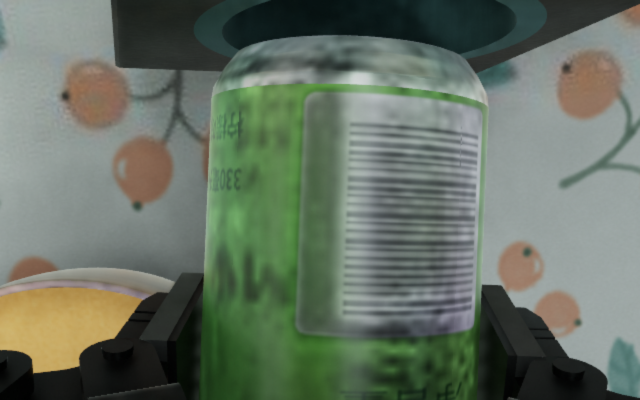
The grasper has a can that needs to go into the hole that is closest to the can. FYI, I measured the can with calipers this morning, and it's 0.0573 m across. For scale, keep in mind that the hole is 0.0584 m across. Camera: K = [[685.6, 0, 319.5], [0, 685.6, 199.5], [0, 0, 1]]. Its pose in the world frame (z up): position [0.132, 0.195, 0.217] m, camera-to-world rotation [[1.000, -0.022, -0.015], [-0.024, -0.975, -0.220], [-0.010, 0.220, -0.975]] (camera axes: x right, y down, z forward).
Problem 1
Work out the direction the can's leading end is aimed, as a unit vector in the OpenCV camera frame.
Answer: [0.04, -1.00, 0.01]
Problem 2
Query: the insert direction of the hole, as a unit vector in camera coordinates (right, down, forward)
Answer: [-0.02, -1.00, 0.03]
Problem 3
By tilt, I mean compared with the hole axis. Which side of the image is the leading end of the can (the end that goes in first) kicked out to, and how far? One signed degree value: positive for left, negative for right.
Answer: -3.7°
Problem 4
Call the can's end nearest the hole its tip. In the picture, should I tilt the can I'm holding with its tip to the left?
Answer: Yes
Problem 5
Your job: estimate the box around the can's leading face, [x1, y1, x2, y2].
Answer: [231, 33, 472, 84]
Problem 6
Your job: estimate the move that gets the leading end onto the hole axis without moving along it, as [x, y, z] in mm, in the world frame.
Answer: [3.3, 1.3, 5.2]
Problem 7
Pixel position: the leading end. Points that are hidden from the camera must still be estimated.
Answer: (350, 63)
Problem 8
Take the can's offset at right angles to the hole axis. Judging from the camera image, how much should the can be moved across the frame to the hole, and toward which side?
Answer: 3.6 mm toward the right
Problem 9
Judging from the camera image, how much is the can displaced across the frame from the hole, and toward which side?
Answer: 3.6 mm toward the left
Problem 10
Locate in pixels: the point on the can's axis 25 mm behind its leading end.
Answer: (345, 181)
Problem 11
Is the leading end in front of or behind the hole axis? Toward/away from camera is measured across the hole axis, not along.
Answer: behind
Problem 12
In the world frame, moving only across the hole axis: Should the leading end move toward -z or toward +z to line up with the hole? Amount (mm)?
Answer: 5.2 mm +z
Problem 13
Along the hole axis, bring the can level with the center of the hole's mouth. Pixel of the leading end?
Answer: (350, 41)
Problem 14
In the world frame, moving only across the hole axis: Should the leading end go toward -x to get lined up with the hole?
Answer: no
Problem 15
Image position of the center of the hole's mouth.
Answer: (367, 34)
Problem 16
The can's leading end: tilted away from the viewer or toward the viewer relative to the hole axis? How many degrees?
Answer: 0.9° toward
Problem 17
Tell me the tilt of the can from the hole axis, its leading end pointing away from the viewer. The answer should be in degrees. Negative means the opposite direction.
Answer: -0.9
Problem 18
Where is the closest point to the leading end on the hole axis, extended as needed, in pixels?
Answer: (367, 56)
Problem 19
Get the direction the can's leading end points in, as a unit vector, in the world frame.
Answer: [0.06, 0.97, -0.23]
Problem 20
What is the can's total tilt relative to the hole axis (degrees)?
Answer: 3.8
